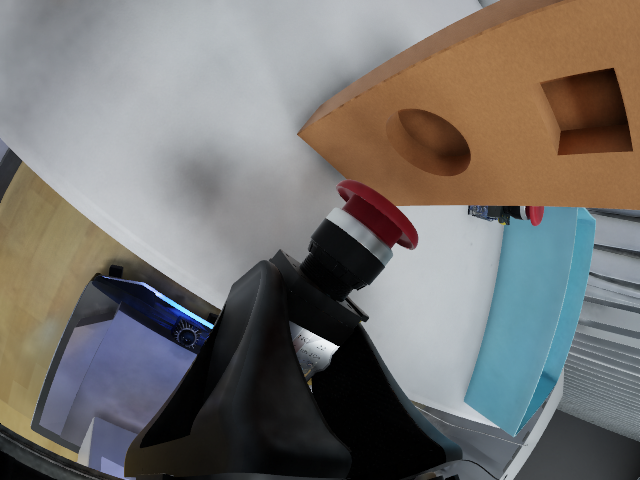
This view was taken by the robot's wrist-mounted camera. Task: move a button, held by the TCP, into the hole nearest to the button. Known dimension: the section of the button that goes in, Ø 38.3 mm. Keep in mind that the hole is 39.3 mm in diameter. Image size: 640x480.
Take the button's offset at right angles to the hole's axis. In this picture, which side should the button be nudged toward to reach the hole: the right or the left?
It should be nudged toward the right.
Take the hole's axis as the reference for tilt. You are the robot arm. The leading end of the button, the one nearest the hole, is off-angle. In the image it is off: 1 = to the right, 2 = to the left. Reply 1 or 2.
1
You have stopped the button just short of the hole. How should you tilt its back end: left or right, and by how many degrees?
Right, 8°
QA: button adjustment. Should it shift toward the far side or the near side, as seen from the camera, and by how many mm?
Near side, 2 mm
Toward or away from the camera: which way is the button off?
Away from the camera
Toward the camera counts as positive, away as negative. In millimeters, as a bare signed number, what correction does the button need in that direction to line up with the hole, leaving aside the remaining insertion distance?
2
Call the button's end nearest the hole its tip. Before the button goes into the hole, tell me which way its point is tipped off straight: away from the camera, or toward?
Toward
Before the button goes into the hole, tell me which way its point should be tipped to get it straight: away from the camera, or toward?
Away
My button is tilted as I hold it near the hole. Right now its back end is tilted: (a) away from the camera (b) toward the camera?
a
